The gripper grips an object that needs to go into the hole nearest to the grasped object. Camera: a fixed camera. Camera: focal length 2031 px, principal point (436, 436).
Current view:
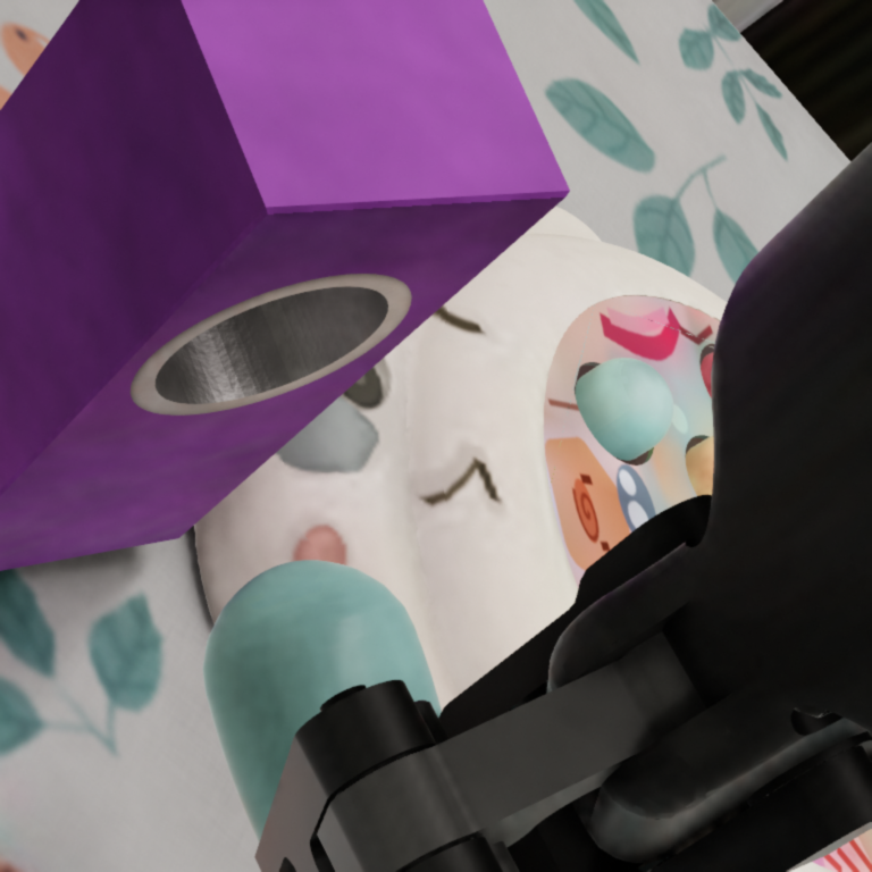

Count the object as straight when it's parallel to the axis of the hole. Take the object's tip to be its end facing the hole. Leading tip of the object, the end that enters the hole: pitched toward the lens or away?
Toward the lens
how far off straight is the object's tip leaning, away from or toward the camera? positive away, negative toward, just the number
-6°
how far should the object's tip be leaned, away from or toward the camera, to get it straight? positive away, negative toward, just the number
+6°
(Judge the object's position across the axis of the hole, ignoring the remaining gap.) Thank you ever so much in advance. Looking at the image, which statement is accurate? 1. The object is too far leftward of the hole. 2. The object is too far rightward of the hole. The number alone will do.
1
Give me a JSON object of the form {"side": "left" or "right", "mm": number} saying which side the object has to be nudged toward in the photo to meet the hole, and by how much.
{"side": "right", "mm": 11.2}
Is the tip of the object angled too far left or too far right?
Too far right
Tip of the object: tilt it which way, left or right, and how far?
4° to the left
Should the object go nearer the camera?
No
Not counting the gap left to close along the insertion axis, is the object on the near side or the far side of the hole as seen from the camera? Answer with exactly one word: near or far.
near
